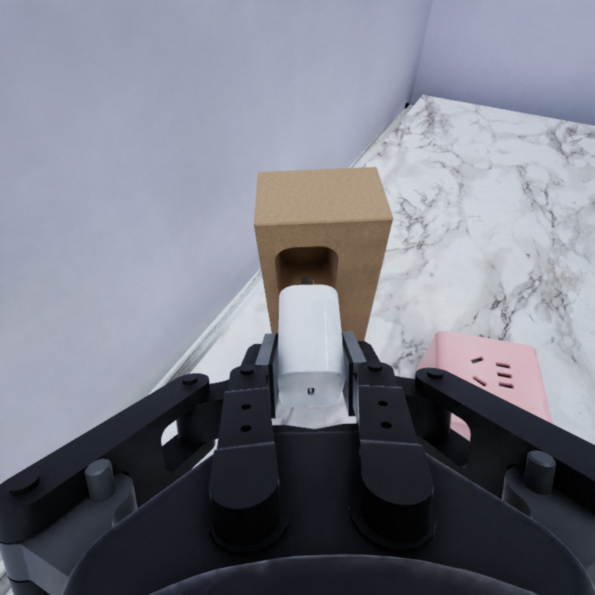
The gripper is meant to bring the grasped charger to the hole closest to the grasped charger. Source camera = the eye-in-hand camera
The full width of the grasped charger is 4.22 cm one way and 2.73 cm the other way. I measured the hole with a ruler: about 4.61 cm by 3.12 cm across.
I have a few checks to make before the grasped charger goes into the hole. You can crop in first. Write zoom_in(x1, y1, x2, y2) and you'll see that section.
zoom_in(170, 150, 420, 400)
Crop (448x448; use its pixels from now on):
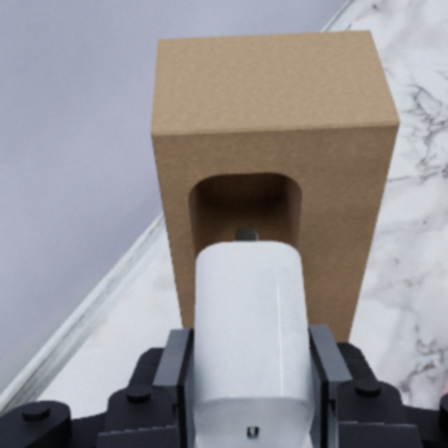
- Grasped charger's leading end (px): [245, 241]
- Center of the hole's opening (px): [245, 232]
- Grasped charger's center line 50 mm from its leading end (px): [251, 402]
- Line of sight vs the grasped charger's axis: 52 deg
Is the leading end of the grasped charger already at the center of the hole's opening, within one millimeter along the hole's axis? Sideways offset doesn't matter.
Yes
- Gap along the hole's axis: 0.7 mm
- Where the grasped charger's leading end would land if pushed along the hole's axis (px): [245, 239]
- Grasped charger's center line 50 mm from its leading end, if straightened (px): [255, 397]
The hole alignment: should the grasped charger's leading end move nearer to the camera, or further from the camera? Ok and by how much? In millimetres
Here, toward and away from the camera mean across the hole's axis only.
Nearer, 3.1 mm
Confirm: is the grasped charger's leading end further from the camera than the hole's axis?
Yes
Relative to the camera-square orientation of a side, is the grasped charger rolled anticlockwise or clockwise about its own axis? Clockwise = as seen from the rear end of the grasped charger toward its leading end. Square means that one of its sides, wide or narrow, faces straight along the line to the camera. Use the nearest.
Clockwise
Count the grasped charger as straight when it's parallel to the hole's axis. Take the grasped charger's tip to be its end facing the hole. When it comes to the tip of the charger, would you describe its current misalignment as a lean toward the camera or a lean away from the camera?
Toward
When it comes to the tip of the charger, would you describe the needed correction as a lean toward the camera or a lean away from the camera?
Away
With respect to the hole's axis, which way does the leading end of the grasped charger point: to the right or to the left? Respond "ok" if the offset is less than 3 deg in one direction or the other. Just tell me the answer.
ok
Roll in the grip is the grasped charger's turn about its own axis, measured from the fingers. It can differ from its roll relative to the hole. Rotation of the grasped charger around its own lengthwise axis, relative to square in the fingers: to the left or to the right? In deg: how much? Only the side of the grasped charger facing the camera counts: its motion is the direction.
Right, 1 deg
